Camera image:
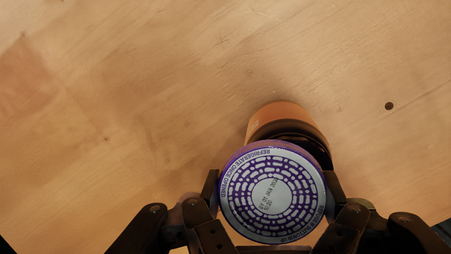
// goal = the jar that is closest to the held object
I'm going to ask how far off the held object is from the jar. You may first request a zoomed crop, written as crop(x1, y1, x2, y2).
crop(190, 54, 390, 254)
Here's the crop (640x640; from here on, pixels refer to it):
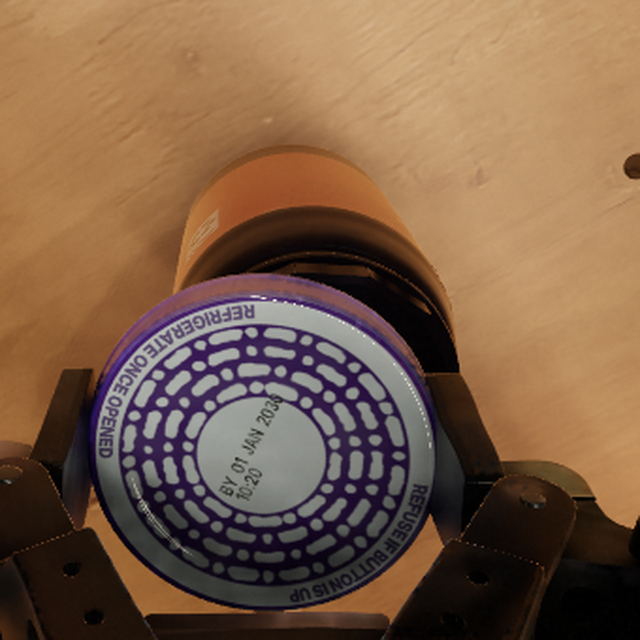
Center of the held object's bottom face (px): (259, 436)
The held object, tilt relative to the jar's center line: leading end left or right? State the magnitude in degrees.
0 degrees
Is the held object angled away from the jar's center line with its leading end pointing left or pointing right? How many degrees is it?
0 degrees
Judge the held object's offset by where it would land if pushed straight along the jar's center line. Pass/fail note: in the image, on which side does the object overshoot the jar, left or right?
Left
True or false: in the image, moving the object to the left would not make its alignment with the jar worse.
False
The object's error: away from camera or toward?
Toward the camera.
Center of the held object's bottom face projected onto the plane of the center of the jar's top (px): (256, 385)
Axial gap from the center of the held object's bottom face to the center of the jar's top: 23.7 mm
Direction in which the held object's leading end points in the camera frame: [0.13, -0.25, 0.96]
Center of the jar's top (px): (320, 400)
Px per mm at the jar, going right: 4.7
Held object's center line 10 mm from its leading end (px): (261, 461)
